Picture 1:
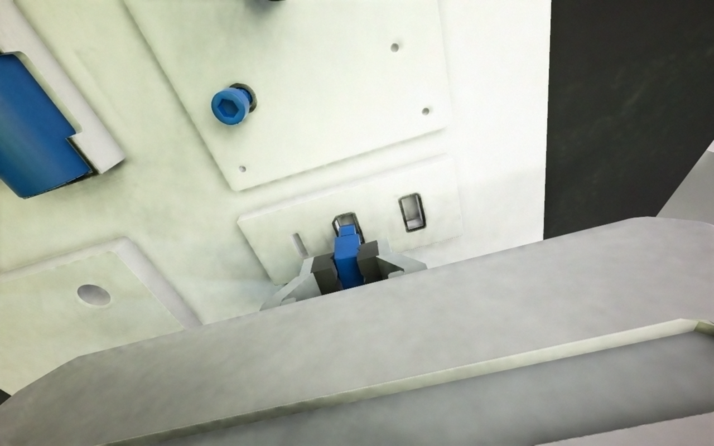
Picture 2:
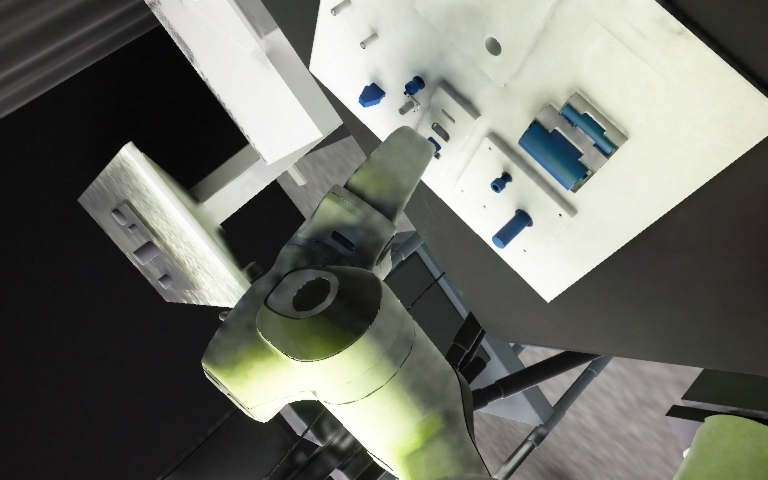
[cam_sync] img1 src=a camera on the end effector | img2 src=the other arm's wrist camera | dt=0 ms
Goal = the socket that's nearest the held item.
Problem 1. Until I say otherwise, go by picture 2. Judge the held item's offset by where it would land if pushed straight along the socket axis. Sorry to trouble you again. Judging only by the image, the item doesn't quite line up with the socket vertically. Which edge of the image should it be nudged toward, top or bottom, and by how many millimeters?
Top, 5 mm
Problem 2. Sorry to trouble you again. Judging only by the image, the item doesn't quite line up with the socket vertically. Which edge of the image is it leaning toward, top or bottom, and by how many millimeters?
Bottom, 5 mm
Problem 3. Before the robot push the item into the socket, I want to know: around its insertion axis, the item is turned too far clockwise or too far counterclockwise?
Too far clockwise
